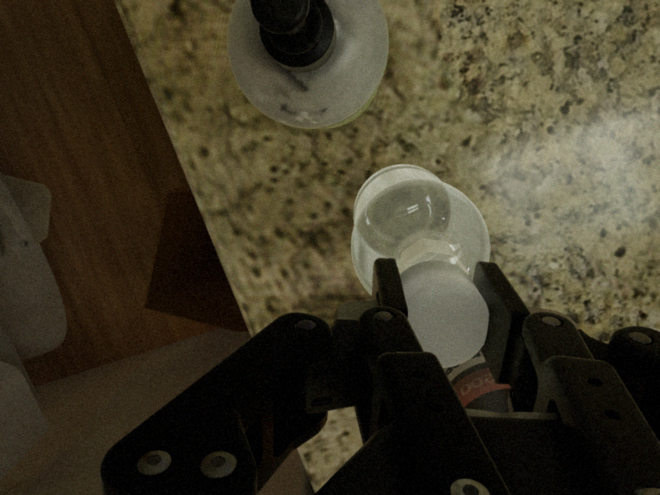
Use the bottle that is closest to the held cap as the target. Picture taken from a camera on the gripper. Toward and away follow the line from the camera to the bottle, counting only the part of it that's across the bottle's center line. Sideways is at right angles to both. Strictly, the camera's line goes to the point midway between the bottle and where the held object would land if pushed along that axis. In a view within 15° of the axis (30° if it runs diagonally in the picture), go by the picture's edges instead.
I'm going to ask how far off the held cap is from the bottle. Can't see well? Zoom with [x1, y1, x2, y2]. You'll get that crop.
[350, 200, 500, 350]
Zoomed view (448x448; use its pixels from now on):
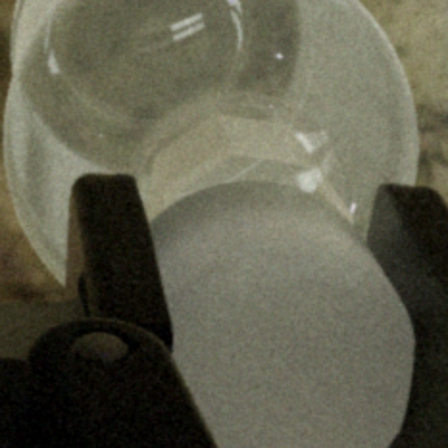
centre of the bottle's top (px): [252, 239]

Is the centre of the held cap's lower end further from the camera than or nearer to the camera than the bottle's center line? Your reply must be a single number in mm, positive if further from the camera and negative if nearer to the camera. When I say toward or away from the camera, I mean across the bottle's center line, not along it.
2.3

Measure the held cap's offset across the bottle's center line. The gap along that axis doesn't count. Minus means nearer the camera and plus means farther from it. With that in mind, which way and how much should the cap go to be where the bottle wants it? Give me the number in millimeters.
-2.3 mm
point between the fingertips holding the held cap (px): [242, 260]
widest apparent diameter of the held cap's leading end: 267 px
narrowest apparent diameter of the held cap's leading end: 241 px
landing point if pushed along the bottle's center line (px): [230, 269]
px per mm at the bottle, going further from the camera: 8.2
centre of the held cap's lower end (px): [244, 304]
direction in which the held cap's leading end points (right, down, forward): [0.02, -0.30, 0.96]

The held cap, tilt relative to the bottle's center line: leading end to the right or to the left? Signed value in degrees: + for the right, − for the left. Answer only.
-1
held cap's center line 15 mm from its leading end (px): [270, 364]
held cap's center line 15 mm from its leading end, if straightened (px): [264, 354]

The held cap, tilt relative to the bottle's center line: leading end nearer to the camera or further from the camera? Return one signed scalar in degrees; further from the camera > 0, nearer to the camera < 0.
-5

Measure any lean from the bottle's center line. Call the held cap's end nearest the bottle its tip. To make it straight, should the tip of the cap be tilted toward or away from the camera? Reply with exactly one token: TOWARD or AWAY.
AWAY
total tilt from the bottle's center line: 5°
